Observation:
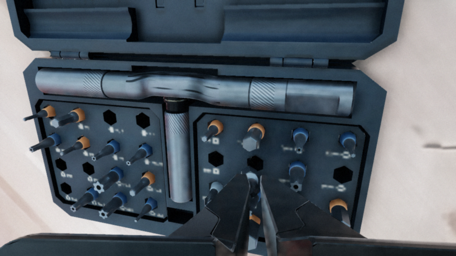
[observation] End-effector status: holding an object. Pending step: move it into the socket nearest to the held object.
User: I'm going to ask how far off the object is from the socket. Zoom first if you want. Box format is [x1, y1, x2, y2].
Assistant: [180, 120, 290, 230]
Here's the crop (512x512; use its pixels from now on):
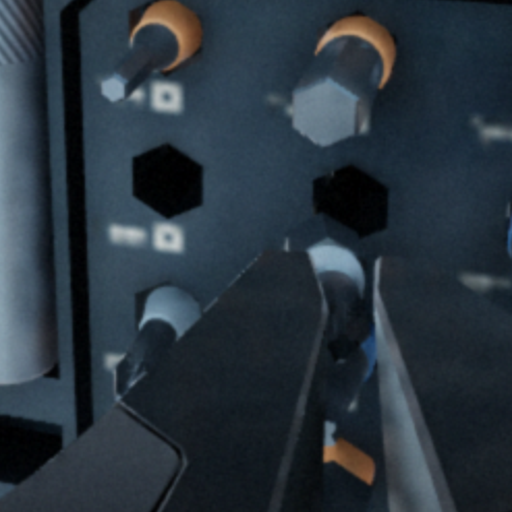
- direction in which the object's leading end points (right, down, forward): [0.01, -0.11, 0.99]
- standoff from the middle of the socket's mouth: 5.4 mm
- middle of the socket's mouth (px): (350, 203)
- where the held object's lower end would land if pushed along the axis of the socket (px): (332, 223)

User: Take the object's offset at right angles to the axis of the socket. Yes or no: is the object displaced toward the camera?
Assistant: No

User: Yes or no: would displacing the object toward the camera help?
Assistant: Yes
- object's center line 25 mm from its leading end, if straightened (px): (252, 407)

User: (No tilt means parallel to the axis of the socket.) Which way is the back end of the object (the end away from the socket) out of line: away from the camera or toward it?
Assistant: Toward it

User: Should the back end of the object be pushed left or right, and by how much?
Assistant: Left, 9°

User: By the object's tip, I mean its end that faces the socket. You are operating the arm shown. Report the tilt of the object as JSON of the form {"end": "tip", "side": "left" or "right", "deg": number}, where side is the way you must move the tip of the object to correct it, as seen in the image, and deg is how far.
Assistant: {"end": "tip", "side": "right", "deg": 9}

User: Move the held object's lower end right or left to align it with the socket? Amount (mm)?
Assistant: right, 0.9 mm

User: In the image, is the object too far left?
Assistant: Yes
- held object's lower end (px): (320, 249)
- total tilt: 20 degrees
